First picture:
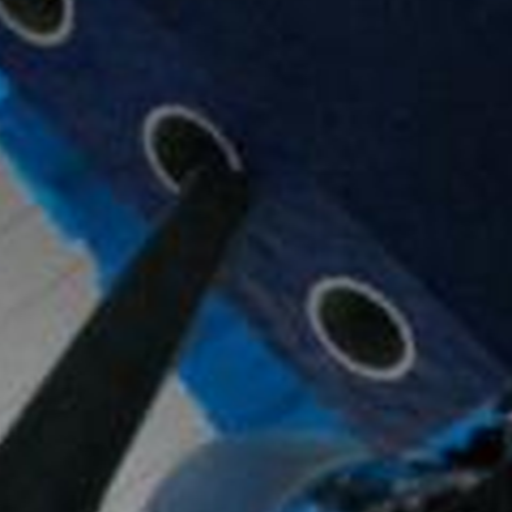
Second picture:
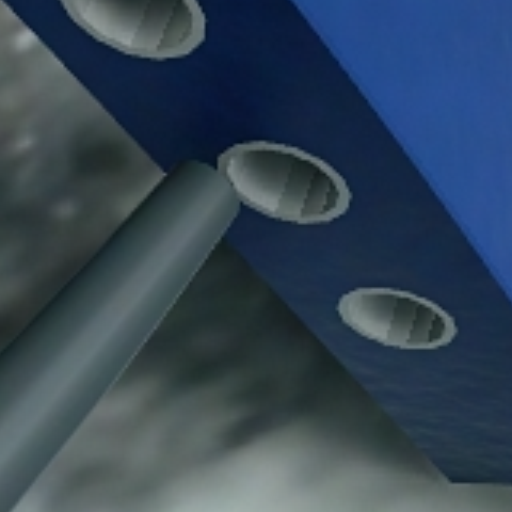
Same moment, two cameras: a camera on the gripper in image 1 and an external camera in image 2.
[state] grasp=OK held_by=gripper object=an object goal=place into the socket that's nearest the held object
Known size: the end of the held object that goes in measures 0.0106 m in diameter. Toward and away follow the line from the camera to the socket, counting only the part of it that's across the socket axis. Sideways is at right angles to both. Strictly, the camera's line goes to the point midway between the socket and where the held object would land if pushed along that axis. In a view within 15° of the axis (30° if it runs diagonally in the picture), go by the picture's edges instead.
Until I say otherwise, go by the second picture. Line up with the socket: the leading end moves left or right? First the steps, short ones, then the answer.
Leading end at (206, 188), socket at (282, 184)
Gap along the axis ≈ 3.6 mm
Pushed straight in, it lands at (218, 158)
Its miss has a component of 69.7 px left
Scale that way ≈ 10.3 px/mm
Offset = 69.7 / 10.3 = 6.8 mm
Answer: Right

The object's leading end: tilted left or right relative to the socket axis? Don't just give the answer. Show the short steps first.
Leading end at (206, 188)
20 mm back along its center line: (78, 344)
If it were straight, that would be at (125, 375)
The difference has a component of 55.9 px left
At about 11.39 px/mm, that's 55.9 / 11.39 = 4.9 mm
Its tail end leans asin(4.9 / 20) = 14° that way, so its leading end points right
Answer: Right

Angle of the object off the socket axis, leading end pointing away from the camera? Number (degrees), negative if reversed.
3
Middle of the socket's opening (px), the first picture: (191, 158)
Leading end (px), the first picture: (221, 189)
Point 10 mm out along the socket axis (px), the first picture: (135, 209)
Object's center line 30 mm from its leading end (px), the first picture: (105, 381)
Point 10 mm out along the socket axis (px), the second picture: (249, 273)
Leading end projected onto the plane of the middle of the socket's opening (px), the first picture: (241, 171)
